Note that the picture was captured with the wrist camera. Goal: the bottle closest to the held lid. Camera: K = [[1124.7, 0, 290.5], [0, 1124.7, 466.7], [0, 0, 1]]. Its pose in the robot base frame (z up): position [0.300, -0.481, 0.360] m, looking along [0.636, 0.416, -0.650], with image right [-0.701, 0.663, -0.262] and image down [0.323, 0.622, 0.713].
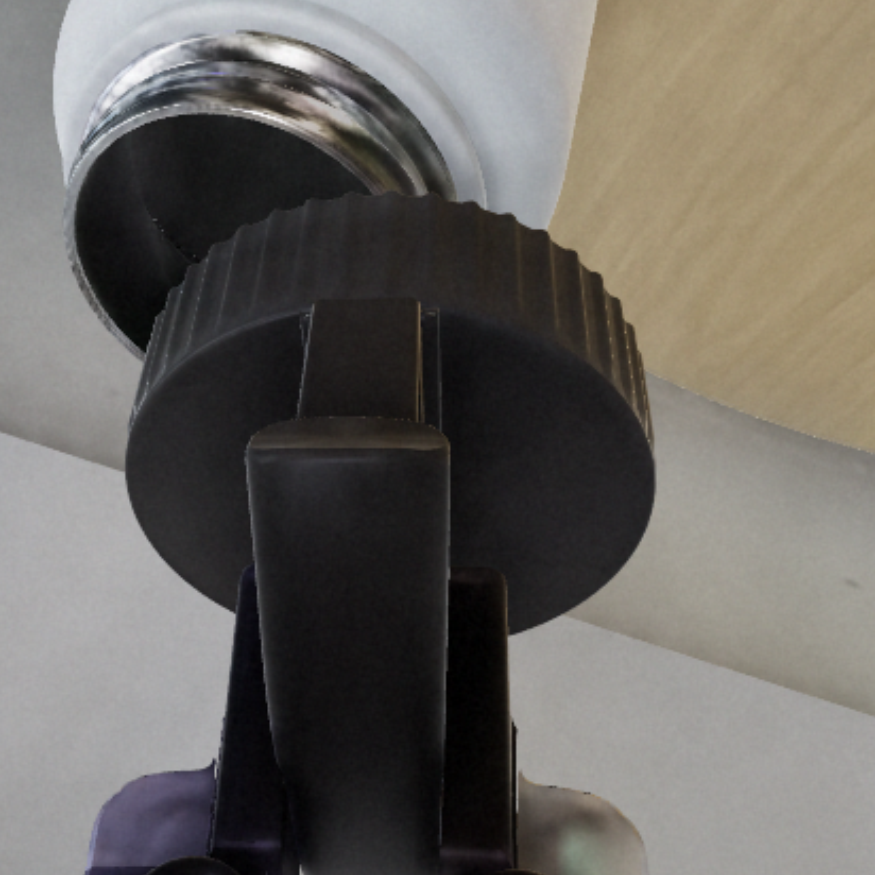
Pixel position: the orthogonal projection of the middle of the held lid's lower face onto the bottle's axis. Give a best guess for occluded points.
x=204, y=346
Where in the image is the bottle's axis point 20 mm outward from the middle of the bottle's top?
x=196, y=362
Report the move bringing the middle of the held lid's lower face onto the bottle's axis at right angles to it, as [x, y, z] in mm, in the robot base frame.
[17.5, -21.1, 0.0]
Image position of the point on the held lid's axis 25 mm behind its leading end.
x=382, y=534
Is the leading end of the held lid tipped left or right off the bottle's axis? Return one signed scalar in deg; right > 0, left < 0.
-9
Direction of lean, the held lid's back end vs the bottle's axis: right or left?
right
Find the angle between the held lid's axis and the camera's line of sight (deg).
44
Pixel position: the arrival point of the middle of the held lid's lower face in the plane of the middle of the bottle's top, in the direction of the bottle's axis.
x=411, y=323
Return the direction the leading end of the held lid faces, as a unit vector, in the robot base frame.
[0.12, -0.12, -0.99]
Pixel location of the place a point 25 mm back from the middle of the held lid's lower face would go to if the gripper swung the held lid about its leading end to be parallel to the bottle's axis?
x=348, y=529
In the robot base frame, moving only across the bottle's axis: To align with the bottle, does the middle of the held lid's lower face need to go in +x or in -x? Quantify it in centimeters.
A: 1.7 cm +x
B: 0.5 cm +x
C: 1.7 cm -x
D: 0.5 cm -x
A
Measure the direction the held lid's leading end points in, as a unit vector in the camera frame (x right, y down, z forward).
[0.09, -0.74, 0.67]
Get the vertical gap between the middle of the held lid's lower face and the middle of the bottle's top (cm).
1.6
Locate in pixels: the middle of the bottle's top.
x=238, y=276
